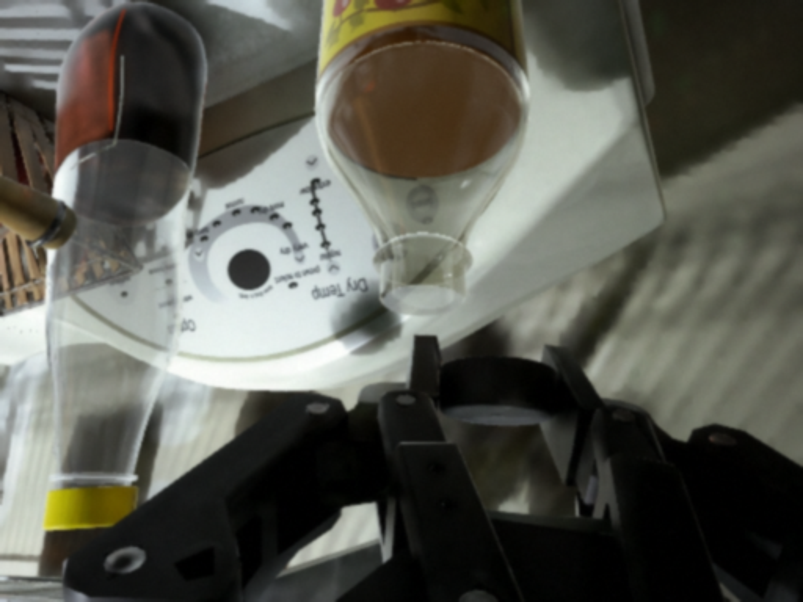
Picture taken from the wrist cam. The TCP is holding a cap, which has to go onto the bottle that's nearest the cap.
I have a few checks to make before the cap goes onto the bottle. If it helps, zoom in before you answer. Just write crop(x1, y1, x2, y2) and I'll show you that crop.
crop(350, 140, 730, 520)
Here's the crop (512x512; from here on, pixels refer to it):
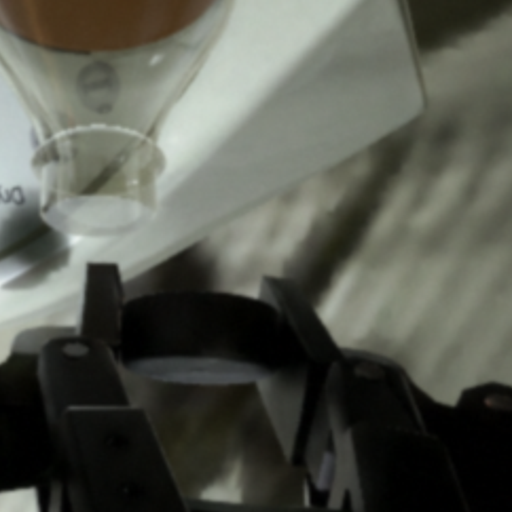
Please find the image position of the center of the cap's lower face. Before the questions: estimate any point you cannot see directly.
(198, 311)
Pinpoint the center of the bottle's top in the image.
(98, 217)
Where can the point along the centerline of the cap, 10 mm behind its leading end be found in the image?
(197, 362)
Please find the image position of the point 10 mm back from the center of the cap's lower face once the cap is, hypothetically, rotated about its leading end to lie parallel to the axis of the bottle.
(201, 362)
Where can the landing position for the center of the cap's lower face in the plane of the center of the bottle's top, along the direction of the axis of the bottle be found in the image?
(192, 210)
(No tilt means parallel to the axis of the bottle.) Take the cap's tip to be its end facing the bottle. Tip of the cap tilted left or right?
Right
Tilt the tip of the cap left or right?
Left
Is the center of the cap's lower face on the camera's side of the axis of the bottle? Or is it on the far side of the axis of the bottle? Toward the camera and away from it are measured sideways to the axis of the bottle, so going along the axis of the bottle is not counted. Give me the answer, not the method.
Camera's side
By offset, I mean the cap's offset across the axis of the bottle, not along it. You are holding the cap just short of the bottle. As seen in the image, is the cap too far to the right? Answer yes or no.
Yes
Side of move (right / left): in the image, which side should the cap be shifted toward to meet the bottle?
Left
